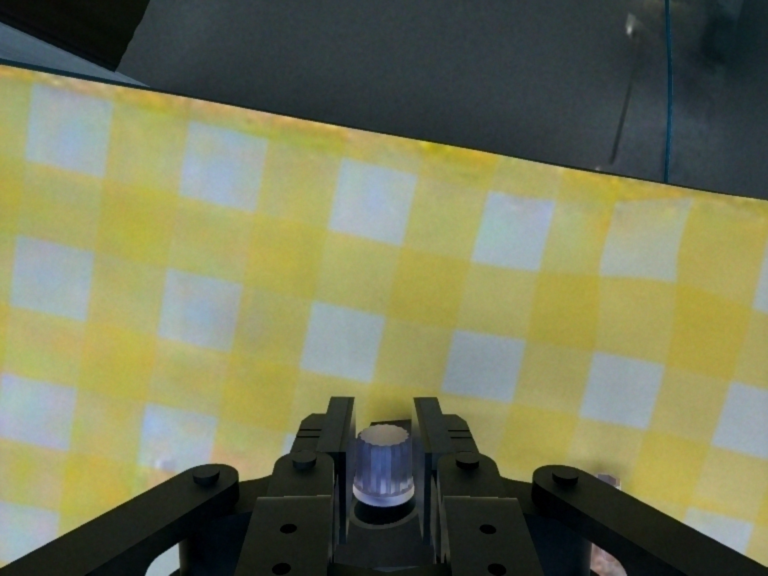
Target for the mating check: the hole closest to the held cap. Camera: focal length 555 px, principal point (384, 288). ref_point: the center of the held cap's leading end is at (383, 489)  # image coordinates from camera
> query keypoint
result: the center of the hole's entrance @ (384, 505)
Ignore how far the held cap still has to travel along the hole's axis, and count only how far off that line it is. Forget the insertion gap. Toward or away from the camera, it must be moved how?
Away from the camera

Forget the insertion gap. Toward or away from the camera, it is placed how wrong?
Too much toward the camera

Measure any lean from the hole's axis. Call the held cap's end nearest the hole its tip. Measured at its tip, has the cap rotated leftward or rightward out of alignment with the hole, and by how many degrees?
Leftward, 9°

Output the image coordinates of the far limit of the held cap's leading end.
(381, 473)

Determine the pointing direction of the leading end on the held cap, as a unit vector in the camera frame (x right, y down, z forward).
[-0.01, 0.98, 0.18]

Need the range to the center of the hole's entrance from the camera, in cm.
17.1 cm

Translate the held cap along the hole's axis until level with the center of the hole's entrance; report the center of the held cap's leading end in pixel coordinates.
(387, 511)

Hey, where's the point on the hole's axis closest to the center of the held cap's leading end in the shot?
(381, 484)

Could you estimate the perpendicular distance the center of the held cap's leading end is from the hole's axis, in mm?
3.0 mm

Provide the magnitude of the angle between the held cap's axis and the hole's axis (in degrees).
9 degrees
